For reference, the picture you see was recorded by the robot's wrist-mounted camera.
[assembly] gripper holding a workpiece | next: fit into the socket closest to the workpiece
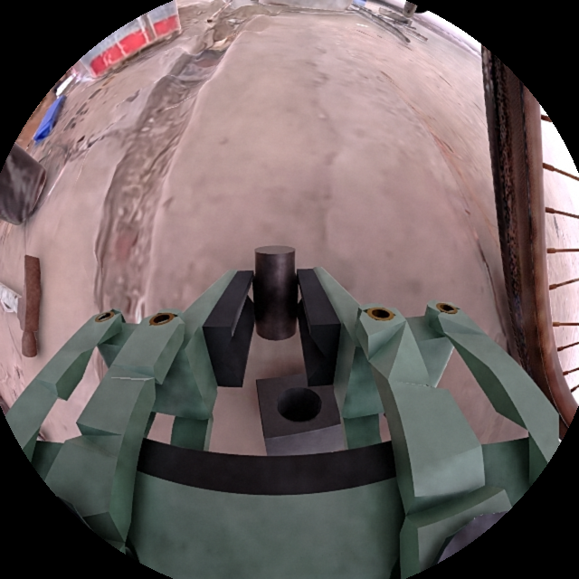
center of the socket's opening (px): x=299, y=403
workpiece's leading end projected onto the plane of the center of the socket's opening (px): x=278, y=380
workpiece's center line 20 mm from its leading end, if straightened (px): x=275, y=289
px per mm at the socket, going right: 2.0
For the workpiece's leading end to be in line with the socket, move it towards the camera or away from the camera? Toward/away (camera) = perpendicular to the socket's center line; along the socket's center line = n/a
towards
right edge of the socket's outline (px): x=321, y=402
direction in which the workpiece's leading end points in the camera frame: [-0.01, 0.92, 0.38]
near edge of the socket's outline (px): x=300, y=421
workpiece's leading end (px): x=276, y=328
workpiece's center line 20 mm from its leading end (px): x=275, y=289
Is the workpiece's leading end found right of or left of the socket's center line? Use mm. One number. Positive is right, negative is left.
-11.1
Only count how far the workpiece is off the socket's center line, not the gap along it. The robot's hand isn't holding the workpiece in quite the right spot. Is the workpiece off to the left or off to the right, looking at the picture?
It's off to the left.
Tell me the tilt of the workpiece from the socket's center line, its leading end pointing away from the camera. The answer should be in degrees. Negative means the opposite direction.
1
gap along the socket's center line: 35.2 mm
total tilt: 1 deg
